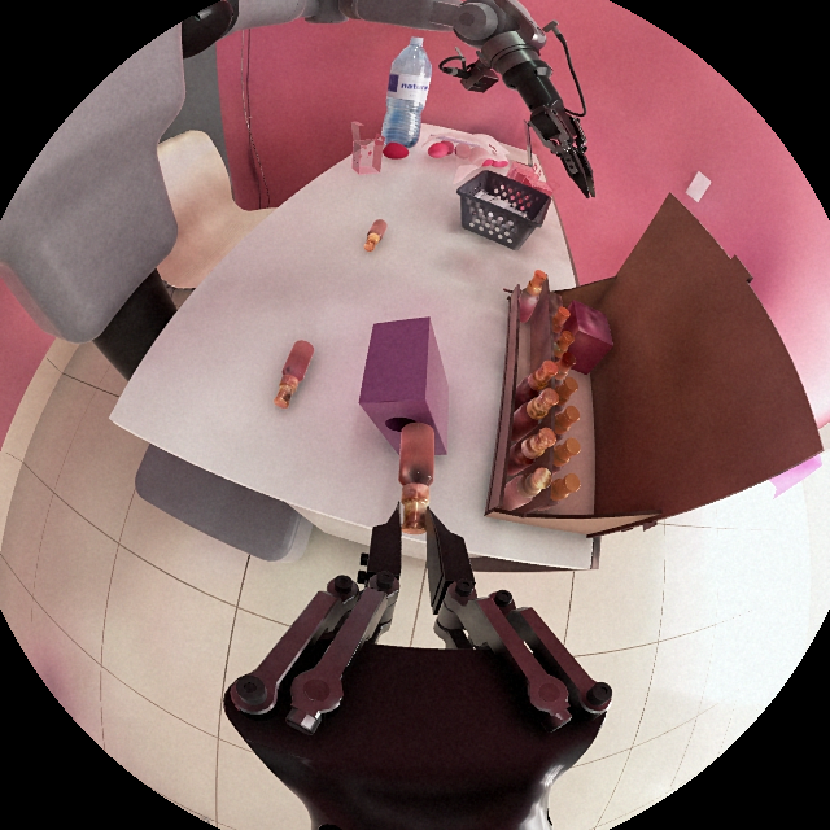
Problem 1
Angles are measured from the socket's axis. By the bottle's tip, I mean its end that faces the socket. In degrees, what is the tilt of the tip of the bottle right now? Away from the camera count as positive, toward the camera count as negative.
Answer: +7.6°
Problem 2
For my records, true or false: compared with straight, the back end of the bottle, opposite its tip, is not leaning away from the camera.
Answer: True
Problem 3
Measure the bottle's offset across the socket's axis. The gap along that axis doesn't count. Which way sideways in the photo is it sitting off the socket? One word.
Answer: right
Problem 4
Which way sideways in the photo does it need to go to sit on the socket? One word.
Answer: left
